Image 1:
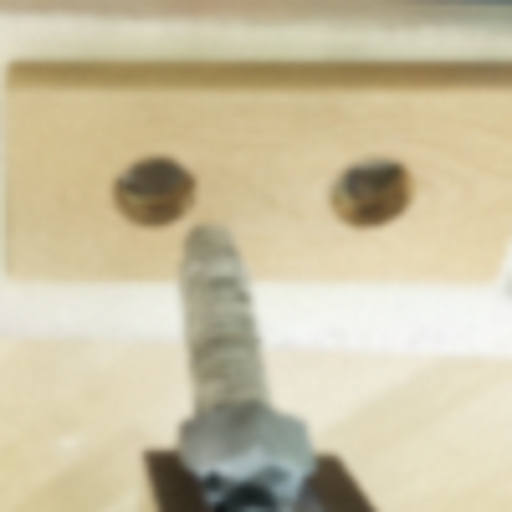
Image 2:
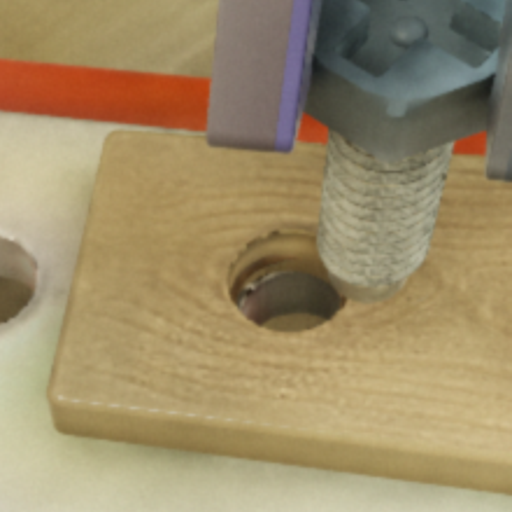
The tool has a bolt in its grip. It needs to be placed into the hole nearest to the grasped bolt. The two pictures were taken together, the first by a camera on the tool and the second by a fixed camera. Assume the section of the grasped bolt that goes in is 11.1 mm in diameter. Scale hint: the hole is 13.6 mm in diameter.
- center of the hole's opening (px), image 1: [154, 193]
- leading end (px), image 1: [207, 239]
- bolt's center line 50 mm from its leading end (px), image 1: [244, 489]
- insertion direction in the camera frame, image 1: [0.03, -0.72, 0.69]
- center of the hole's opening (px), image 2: [289, 280]
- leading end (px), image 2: [367, 271]
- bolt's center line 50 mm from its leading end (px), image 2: [410, 8]
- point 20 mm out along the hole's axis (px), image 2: [292, 180]
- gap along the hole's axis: 8.3 mm
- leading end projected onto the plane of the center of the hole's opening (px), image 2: [363, 310]
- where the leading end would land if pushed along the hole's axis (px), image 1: [203, 209]

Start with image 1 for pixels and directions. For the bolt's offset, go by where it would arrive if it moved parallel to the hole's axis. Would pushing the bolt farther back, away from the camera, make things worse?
Yes

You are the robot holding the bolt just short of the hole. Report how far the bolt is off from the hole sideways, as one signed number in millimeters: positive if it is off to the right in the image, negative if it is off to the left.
+7.9 mm

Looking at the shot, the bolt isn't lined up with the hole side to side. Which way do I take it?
Left

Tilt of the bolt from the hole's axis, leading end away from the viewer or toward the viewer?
toward

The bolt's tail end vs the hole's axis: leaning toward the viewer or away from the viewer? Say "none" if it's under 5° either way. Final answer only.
away
